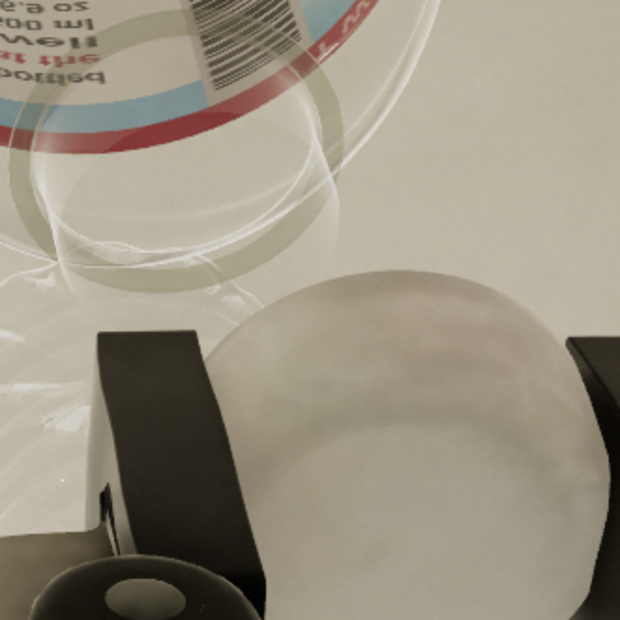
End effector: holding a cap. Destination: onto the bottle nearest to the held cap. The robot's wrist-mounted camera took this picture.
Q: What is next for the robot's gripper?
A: Tilt the cap's back end 3° to the right and 5° further from the camera, pivoting on its leading end. Shift the cap 8 mm to the left. Then slide it straight on.
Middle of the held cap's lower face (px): (377, 438)
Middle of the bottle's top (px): (198, 231)
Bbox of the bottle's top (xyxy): [56, 112, 340, 342]
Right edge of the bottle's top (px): (337, 187)
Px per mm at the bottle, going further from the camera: 10.1
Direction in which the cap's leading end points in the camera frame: [-0.01, -0.51, 0.86]
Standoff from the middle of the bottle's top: 28 mm
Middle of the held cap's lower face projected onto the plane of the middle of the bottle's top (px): (293, 202)
